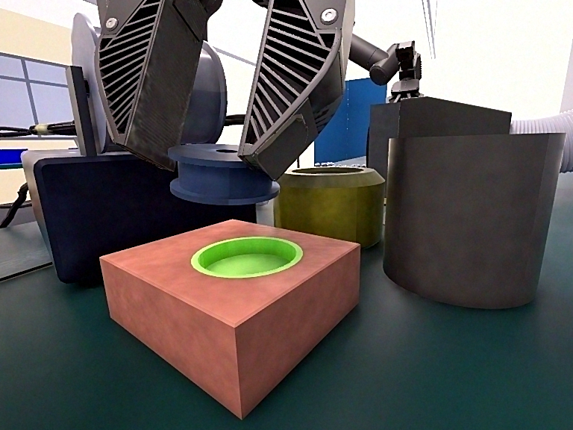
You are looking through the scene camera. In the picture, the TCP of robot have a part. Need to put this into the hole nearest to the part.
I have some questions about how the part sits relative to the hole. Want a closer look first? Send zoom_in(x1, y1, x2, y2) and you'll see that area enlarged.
zoom_in(130, 130, 360, 360)
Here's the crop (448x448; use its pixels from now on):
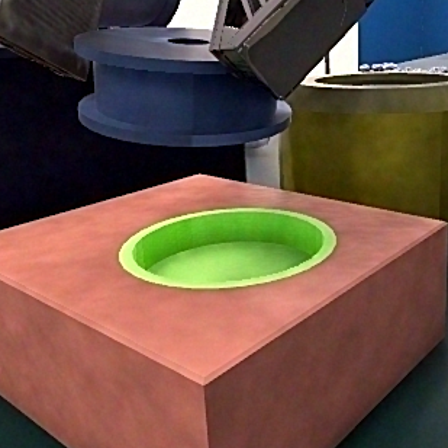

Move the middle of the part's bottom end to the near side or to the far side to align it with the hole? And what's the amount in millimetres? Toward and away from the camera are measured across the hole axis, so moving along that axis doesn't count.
far side, 10.3 mm

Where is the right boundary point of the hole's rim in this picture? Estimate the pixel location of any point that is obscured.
(322, 232)

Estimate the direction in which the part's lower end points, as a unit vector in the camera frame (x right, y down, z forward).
[-0.07, 0.94, 0.34]

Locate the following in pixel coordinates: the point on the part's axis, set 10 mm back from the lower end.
(188, 63)

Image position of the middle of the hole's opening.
(230, 241)

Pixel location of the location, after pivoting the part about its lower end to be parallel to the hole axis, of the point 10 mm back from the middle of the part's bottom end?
(184, 62)

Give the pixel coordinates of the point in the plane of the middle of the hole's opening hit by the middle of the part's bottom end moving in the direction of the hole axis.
(200, 261)

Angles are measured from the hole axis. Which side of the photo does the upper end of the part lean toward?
The right.

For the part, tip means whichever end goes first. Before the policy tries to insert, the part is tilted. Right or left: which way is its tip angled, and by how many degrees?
Left, 5 degrees

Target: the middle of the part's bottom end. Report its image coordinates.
(188, 114)

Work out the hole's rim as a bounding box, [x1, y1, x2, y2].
[132, 211, 324, 282]

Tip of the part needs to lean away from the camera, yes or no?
No

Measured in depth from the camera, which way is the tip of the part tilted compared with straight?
Away from the camera

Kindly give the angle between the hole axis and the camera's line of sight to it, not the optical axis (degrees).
69 degrees

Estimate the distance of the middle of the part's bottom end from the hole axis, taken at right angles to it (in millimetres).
12.3 mm
